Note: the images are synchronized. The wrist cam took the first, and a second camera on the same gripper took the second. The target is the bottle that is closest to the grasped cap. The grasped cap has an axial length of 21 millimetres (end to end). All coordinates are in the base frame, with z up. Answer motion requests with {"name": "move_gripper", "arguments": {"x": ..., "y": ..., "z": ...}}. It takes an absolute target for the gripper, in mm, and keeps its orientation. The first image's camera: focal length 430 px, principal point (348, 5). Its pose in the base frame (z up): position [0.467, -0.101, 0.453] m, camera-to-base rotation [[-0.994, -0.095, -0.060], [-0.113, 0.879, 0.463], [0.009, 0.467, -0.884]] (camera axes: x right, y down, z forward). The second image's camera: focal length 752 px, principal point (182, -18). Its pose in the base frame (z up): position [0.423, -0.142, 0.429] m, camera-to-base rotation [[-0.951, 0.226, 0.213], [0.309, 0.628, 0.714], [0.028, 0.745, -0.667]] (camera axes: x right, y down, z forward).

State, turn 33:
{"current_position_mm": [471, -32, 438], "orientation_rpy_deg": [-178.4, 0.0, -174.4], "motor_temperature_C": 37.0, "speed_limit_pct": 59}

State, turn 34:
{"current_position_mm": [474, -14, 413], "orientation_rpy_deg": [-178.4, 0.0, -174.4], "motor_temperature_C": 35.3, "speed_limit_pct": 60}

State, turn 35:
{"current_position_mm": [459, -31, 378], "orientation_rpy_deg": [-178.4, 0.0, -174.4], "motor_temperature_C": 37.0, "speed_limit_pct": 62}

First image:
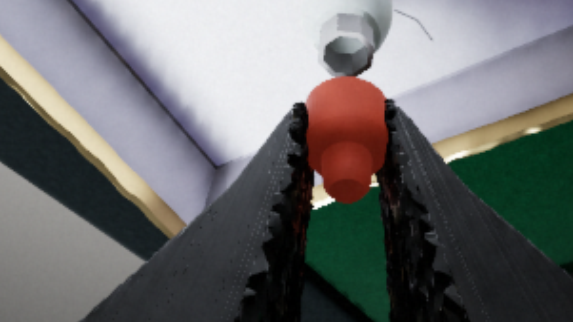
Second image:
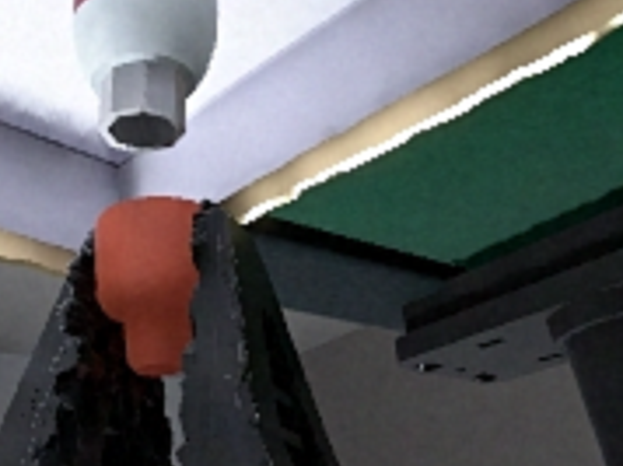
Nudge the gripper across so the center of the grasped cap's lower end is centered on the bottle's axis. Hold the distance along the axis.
{"name": "move_gripper", "arguments": {"x": 460, "y": -36, "z": 378}}
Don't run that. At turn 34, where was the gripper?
[474, -14, 413]
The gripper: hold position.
{"name": "move_gripper", "arguments": {"x": 459, "y": -31, "z": 378}}
